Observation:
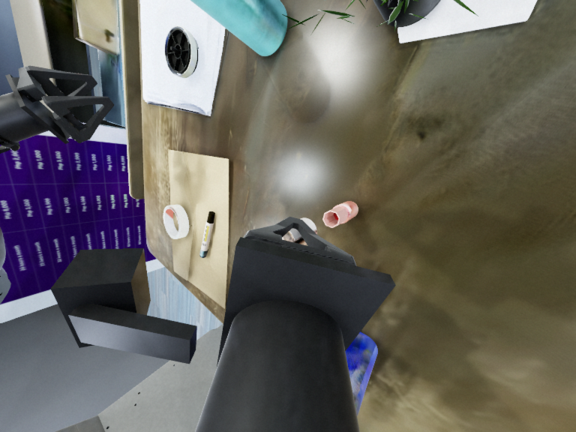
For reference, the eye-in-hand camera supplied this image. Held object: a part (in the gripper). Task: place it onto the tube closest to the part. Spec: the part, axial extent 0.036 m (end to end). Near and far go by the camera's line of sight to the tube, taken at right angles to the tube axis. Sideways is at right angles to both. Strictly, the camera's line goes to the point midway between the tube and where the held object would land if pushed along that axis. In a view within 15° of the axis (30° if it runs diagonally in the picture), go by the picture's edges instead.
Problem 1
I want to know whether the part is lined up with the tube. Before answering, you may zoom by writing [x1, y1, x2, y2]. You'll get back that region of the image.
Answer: [260, 170, 360, 270]
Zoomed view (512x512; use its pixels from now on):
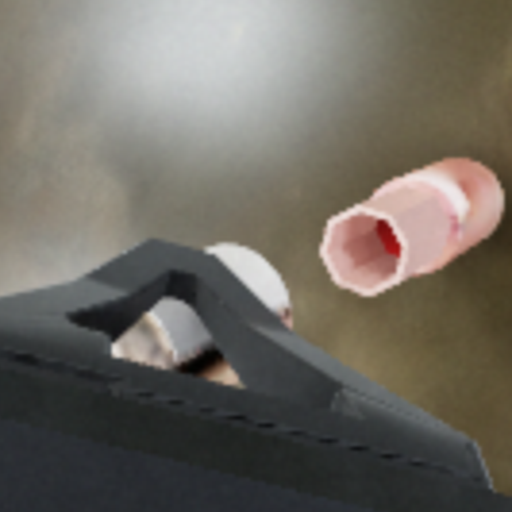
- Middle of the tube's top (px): [363, 250]
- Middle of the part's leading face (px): [238, 306]
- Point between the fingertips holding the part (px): [169, 315]
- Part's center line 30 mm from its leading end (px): [141, 352]
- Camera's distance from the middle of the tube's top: 22.3 cm
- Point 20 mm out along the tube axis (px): [328, 268]
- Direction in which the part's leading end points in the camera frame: [0.65, -0.22, 0.73]
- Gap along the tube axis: 35.8 mm
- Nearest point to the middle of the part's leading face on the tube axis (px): [297, 284]
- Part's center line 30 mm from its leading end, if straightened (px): [159, 345]
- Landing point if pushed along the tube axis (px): [309, 270]

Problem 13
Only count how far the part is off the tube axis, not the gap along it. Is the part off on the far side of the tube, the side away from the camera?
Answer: Yes

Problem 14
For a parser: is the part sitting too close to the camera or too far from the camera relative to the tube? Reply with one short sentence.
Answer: It is too far from the camera.

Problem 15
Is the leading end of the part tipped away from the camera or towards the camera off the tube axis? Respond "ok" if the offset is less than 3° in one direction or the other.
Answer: Towards

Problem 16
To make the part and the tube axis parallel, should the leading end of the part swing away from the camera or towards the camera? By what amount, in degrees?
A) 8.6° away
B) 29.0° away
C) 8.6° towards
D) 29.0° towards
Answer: A
